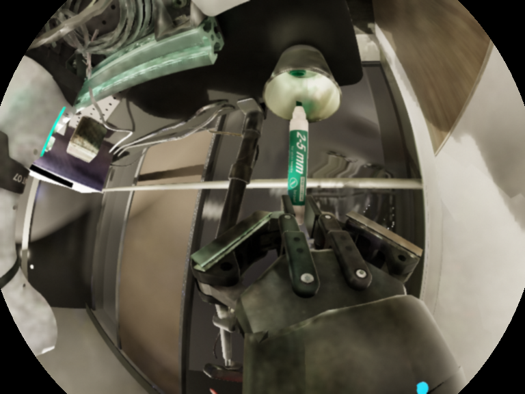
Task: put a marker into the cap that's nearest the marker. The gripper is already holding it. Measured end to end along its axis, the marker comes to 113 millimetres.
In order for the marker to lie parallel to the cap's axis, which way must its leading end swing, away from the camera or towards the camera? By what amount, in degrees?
towards, 13°
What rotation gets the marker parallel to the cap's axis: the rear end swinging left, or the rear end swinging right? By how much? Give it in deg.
0°
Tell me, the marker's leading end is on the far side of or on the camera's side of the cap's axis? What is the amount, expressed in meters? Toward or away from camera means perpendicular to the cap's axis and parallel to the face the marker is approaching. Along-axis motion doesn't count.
Unclear from this view: probably between 0.0130 m to the camera's side and 0.0010 m to the far side. I'd look again from closer, or from another side.
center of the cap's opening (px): (297,74)
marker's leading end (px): (298,101)
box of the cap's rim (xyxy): [291, 72, 304, 75]
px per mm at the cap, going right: 1.0
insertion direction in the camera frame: [-0.01, -0.95, -0.32]
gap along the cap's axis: 0.0297 m
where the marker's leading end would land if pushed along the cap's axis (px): (297,71)
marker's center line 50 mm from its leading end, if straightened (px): (298,153)
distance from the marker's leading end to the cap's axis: 0.0071 m
